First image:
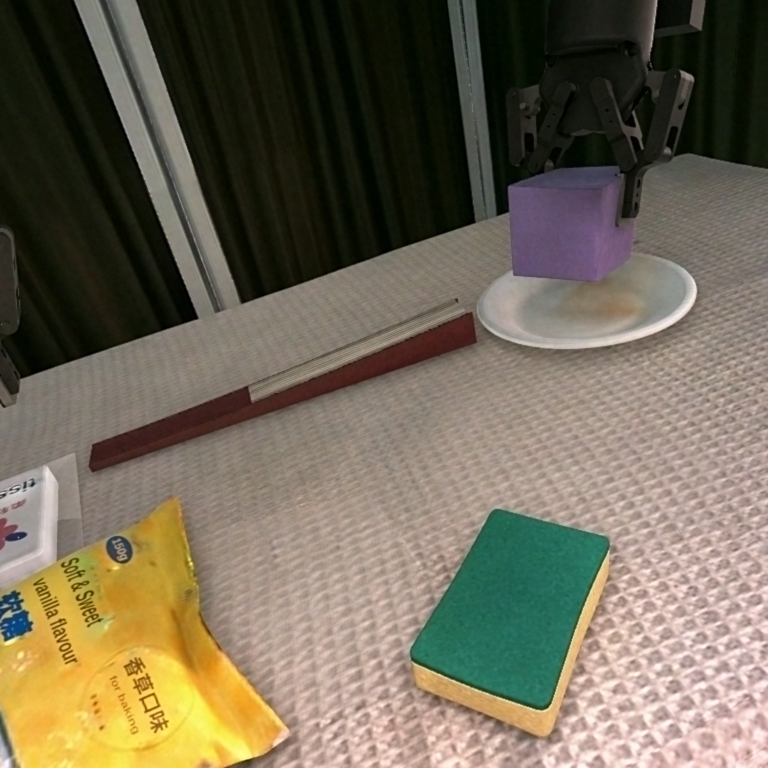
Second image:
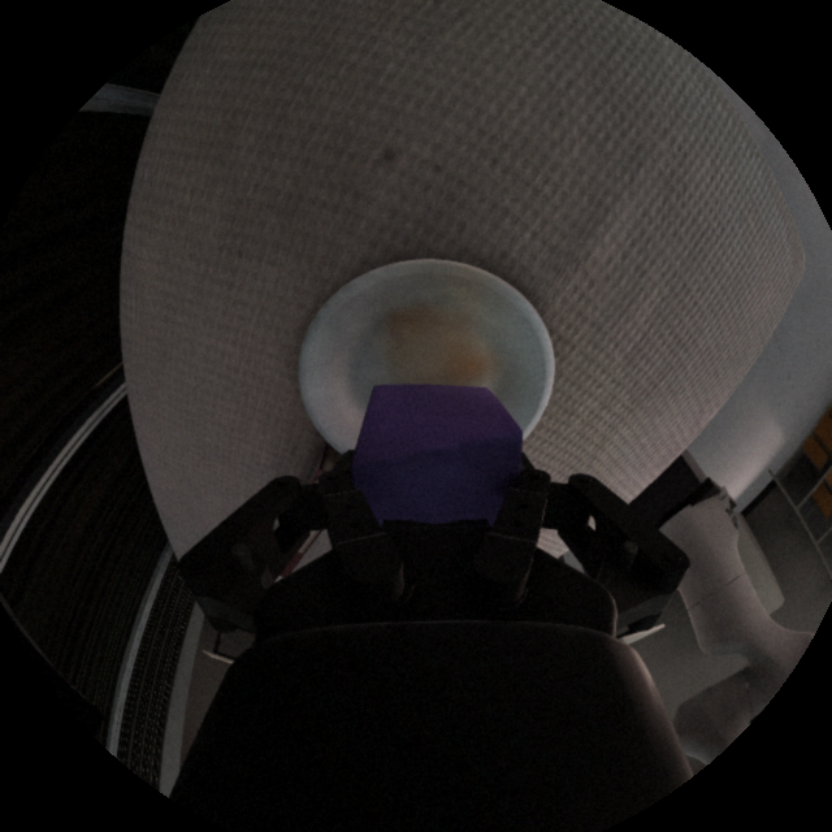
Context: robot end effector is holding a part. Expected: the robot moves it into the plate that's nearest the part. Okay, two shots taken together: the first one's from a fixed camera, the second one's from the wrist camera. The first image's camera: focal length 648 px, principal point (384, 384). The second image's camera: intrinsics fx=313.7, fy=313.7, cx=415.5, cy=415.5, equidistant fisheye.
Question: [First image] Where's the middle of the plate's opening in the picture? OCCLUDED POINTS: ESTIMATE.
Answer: (578, 293)
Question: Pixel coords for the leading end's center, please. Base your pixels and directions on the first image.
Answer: (572, 267)
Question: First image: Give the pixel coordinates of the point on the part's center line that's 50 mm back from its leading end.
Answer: (572, 204)
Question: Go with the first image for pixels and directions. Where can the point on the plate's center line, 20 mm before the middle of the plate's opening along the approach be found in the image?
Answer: (577, 271)
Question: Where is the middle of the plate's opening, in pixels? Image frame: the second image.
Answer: (424, 395)
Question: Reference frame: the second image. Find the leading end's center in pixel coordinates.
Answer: (428, 435)
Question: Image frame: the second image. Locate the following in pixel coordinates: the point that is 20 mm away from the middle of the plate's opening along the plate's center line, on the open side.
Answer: (425, 413)
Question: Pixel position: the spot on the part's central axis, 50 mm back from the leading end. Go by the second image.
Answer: (431, 495)
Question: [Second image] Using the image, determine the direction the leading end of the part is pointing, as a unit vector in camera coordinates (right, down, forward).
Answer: [0.01, -0.52, 0.85]
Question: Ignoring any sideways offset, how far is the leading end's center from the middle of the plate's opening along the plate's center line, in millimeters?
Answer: 28.7 mm
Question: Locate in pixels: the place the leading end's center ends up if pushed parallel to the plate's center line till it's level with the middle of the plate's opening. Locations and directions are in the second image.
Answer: (427, 407)
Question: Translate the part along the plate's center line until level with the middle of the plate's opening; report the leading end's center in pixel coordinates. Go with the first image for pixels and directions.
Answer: (574, 299)
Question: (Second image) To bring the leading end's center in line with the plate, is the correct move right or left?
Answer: left
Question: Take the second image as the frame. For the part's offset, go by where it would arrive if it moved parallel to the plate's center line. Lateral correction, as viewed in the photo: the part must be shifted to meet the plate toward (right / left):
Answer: Left
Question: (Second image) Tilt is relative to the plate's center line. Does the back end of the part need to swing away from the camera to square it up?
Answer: Yes
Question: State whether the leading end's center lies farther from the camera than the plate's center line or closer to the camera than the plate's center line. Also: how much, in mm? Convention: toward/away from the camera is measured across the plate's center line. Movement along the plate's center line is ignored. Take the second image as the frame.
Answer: farther, 10.1 mm
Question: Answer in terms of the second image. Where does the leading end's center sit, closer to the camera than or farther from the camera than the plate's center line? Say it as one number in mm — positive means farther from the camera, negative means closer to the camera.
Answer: 10.1
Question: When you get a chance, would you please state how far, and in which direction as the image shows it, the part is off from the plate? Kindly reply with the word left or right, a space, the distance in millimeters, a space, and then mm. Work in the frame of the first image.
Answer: left 3.4 mm
